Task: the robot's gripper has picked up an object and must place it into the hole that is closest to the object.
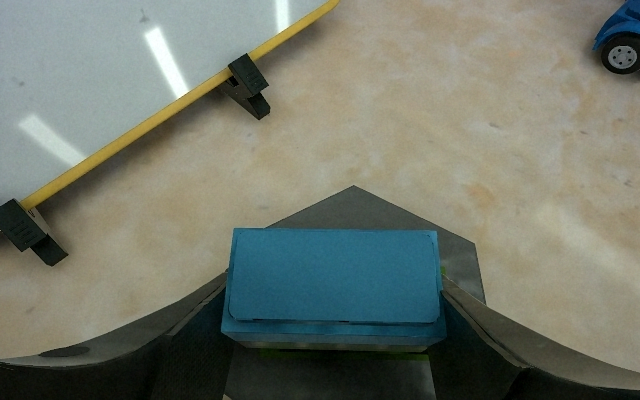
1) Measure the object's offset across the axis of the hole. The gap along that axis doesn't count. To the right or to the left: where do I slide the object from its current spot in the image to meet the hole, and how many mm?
To the right, 9 mm

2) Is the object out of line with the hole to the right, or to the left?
left

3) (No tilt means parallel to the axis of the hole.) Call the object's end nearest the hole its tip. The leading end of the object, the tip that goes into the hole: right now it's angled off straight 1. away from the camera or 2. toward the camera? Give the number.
1

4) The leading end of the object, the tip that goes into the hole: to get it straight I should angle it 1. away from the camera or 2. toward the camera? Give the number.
2
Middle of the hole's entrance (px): (357, 309)
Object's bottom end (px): (333, 305)
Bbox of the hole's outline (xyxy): [271, 269, 446, 354]
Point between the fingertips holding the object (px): (333, 270)
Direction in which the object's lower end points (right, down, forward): [0.03, 0.44, 0.90]
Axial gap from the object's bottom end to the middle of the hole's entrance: 5 mm
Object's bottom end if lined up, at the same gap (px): (357, 305)
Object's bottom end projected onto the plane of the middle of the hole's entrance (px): (333, 309)
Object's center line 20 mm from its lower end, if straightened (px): (334, 288)
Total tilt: 5°
